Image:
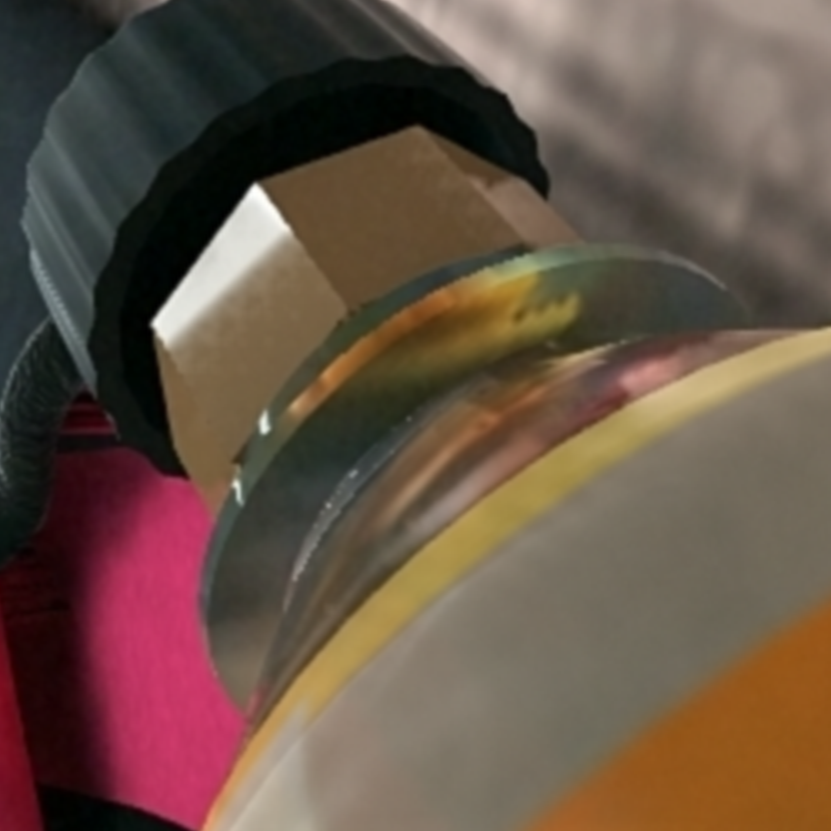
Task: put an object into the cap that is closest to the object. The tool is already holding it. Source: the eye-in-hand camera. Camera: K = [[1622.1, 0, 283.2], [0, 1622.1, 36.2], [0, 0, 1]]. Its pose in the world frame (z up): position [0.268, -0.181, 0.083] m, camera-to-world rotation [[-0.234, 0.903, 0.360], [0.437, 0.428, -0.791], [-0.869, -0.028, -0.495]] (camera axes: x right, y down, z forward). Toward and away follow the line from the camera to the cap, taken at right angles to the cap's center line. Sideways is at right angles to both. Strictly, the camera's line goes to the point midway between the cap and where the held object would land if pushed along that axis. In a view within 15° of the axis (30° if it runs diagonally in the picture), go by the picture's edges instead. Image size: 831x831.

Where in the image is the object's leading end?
(352, 313)

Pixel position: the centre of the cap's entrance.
(333, 285)

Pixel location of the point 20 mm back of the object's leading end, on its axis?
(528, 555)

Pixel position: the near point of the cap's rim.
(221, 146)

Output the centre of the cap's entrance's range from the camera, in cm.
10.1 cm

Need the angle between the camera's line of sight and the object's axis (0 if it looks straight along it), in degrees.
48

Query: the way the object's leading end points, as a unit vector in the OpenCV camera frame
[-0.41, -0.48, 0.78]

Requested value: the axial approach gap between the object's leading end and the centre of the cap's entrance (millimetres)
3

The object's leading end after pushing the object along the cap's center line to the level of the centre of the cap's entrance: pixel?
(332, 288)

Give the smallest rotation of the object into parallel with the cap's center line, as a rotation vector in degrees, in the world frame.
[0, 0, 3]

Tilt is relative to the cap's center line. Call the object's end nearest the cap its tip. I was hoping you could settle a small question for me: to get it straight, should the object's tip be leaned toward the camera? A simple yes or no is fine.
No

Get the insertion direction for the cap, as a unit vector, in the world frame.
[0.00, -1.00, -0.02]

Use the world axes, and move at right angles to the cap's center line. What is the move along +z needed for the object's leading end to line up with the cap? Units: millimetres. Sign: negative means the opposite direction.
0

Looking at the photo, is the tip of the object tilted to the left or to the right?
To the right.

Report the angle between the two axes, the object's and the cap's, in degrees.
3
